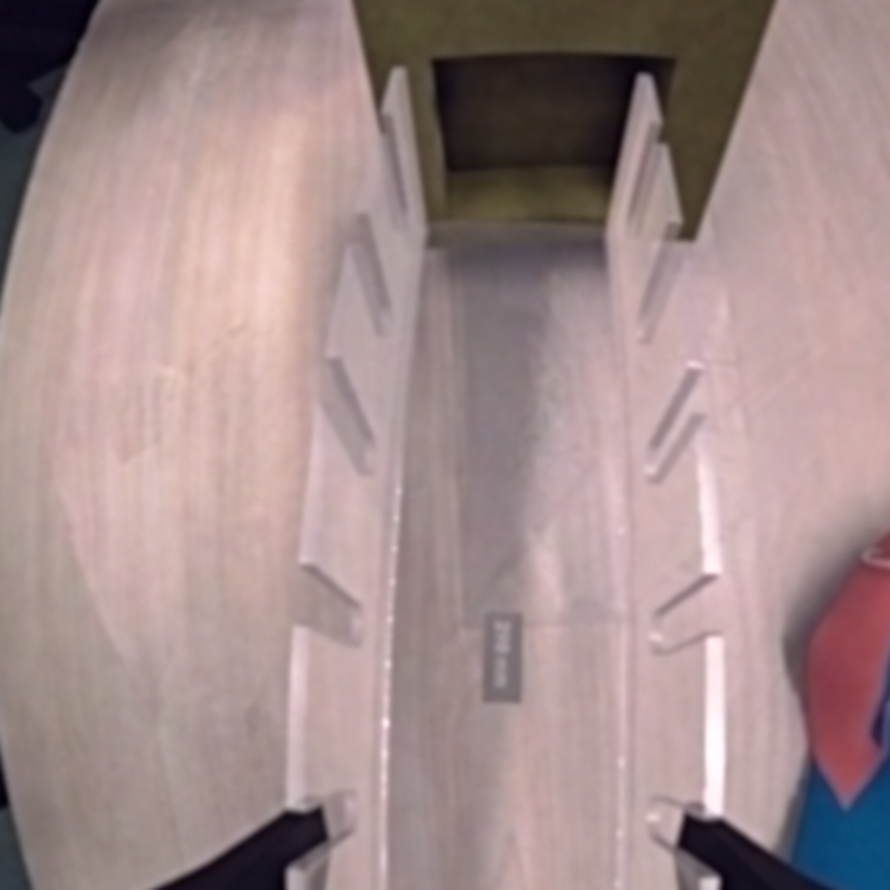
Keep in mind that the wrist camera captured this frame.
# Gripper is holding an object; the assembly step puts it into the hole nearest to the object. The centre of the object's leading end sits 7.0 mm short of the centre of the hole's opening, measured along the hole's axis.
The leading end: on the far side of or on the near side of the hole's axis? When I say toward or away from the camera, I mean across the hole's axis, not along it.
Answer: near side

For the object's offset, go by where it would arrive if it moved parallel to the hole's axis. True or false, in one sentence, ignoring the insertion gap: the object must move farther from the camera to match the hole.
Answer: True, it must move farther from the camera.

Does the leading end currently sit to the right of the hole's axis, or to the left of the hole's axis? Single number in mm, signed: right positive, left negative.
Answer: -9.9

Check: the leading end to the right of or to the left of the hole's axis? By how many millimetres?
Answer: left, 9.9 mm

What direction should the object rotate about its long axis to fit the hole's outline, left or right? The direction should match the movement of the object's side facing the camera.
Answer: left

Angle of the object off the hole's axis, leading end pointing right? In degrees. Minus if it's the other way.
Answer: 6.0

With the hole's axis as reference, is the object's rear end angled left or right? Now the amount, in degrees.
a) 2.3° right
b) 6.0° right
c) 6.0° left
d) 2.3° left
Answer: c
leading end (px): (518, 153)
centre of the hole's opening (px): (549, 142)
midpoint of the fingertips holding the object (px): (503, 827)
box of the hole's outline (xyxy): [424, 57, 677, 223]
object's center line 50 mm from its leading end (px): (515, 264)
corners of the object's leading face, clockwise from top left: (394, 66), (649, 74), (613, 233), (418, 227)
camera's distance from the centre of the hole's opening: 21.6 cm
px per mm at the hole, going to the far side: 2.3
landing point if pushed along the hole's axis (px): (516, 141)
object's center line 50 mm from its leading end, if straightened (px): (536, 263)
